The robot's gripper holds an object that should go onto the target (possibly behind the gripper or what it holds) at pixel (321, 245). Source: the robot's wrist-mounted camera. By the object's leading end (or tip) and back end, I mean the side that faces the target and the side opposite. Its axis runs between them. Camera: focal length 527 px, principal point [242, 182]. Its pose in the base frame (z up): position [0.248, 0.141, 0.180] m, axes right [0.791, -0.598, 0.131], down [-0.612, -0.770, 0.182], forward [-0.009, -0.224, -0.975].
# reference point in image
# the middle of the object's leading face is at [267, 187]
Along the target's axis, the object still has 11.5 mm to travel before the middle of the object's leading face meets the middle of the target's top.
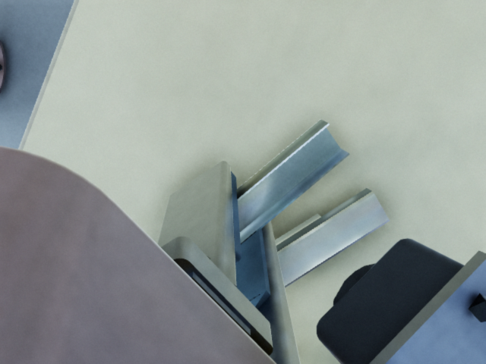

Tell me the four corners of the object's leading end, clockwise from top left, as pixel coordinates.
[190, 226], [319, 118], [340, 149], [216, 253]

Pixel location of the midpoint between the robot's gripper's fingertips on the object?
[219, 206]

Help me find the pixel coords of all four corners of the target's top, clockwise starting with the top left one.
[251, 268], [373, 190], [391, 221], [270, 298]

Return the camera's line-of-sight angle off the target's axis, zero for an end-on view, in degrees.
24

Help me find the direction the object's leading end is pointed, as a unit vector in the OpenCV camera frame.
[-0.28, -0.31, 0.91]

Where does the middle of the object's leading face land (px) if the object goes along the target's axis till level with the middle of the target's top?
[261, 180]

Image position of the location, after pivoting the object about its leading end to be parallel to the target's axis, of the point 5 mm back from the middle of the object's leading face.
[270, 190]

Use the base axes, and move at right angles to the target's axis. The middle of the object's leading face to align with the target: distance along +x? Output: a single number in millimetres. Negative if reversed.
3.0

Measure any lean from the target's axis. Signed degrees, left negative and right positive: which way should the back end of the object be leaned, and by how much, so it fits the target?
-9°

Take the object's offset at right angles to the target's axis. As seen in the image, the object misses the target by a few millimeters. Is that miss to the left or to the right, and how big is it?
To the left, 21.1 mm

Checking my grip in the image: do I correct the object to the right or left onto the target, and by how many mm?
Right, 21.1 mm

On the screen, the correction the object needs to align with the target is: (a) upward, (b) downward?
(b) downward

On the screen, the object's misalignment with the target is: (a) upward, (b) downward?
(a) upward

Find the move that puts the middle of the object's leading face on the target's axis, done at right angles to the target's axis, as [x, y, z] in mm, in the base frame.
[3.0, -31.0, 0.0]

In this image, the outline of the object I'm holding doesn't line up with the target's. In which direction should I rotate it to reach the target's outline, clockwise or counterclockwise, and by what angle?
Clockwise, 7°.

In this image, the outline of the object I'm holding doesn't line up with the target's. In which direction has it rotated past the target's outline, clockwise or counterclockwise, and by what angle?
Counterclockwise, 7°.

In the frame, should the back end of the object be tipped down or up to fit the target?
up

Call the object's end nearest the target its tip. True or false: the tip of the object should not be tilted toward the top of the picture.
True

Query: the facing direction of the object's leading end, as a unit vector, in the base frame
[-0.04, 0.20, -0.98]

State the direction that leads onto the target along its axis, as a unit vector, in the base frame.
[0.00, 0.00, -1.00]
